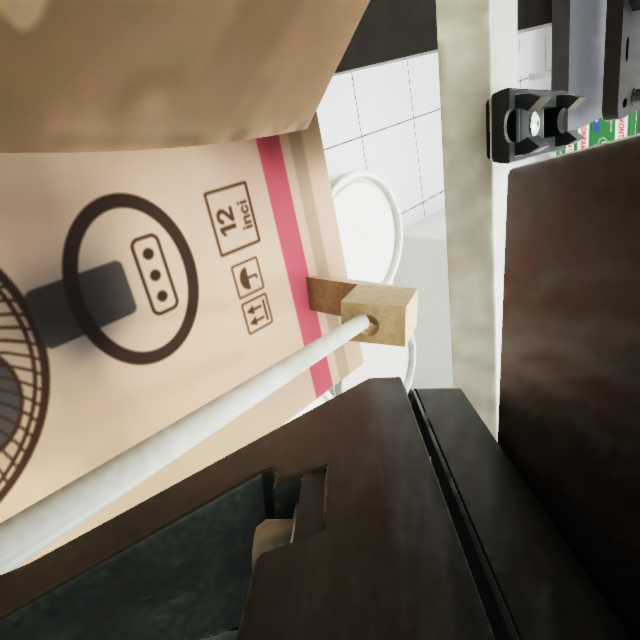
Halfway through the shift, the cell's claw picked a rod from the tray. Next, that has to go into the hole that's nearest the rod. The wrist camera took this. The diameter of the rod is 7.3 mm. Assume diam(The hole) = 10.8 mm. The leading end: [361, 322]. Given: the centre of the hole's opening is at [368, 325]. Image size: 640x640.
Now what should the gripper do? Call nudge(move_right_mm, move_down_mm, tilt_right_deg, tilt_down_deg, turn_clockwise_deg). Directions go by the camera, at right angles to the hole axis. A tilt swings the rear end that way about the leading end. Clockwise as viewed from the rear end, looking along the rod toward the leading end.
nudge(2.4, 2.4, 3, 9, 0)
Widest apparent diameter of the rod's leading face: 15 px
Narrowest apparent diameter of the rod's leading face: 14 px
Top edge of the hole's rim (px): [368, 314]
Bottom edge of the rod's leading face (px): [361, 329]
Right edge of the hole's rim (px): [379, 327]
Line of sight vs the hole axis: 26°
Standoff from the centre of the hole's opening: 2.5 mm
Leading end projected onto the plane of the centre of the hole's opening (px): [363, 320]
